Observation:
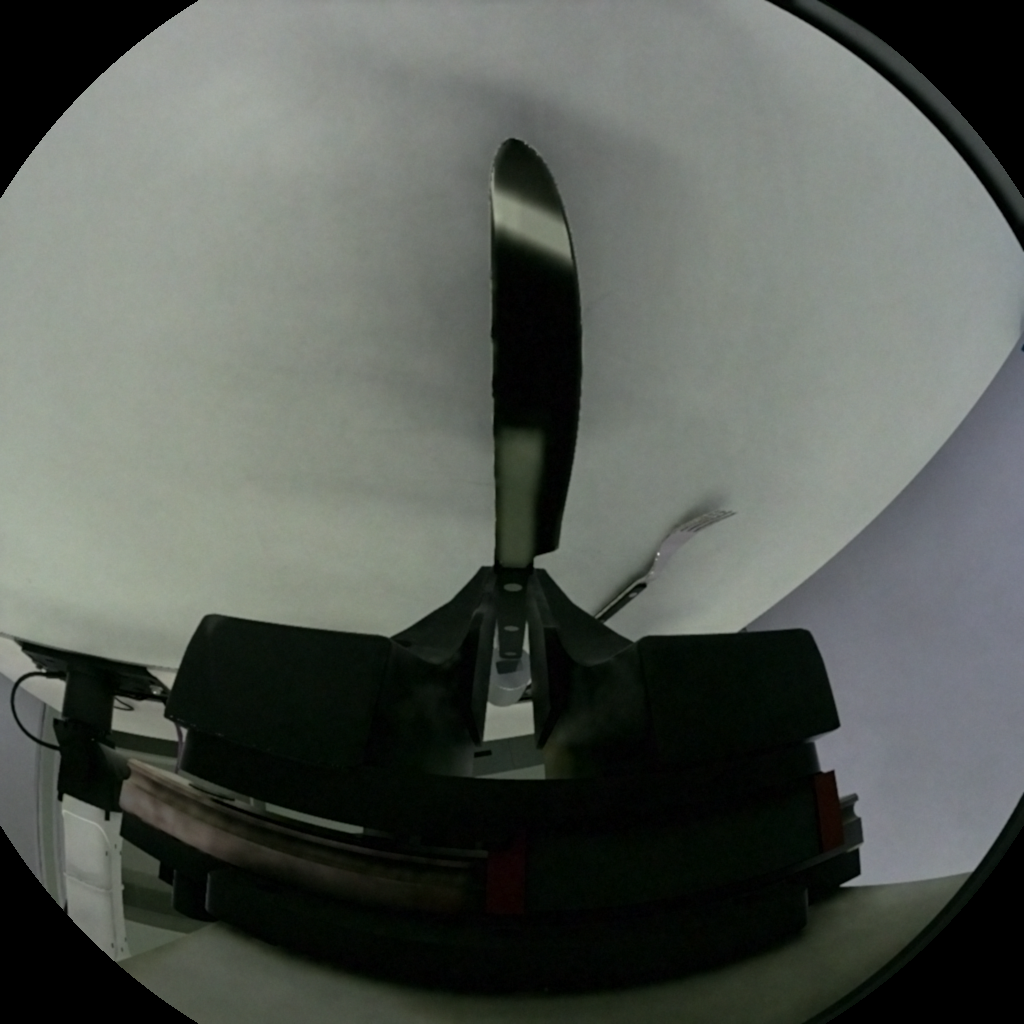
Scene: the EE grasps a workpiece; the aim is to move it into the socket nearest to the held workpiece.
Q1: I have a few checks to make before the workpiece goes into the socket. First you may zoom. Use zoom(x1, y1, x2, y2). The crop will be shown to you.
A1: zoom(470, 610, 570, 710)
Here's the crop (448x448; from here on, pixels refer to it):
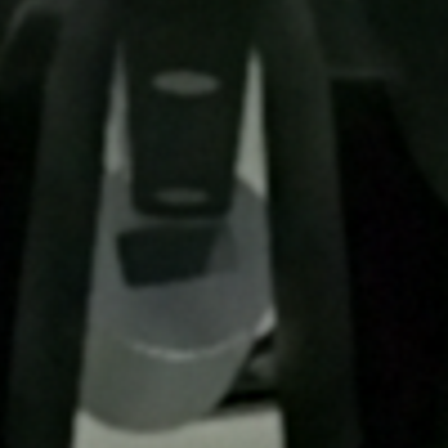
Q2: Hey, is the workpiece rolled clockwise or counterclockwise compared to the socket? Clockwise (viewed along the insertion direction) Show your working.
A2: Across its leading end, its midline runs from (149, 200) to (213, 202)
Matched to the socket, that would run from (149, 207) to (212, 195)
So it's rolled about 14° clockwise
So: clockwise
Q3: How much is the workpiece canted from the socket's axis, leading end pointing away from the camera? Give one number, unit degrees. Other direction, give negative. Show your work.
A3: Leading end at (181, 201)
50 mm back along its center line: (187, 82)
If it were straight, that would be at (236, 38)
The difference has a component of 55.6 px closer to the camera
At about 8.41 px/mm, that's 55.6 / 8.41 = 6.6 mm
Its back end leans asin(6.6 / 50) = 8° that way, so its leading end points farther from the camera
So: 8
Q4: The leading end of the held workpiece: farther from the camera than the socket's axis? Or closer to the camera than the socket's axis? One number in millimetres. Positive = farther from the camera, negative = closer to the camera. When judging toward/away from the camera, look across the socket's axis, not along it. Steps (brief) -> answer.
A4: Leading end at (181, 201), socket at (177, 251)
Gap along the axis ≈ 2.2 mm
Pushed straight in, it lands at (179, 207)
Its miss has a component of 43.2 px farther from the camera
Scale that way ≈ 7.06 px/mm
Offset = 43.2 / 7.06 = 6.1 mm
So: 6.1
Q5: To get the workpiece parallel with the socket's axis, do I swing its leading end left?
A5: yes
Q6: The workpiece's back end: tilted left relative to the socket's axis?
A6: yes
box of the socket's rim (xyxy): [111, 213, 242, 291]
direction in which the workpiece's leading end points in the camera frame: [-0.02, 0.56, 0.83]
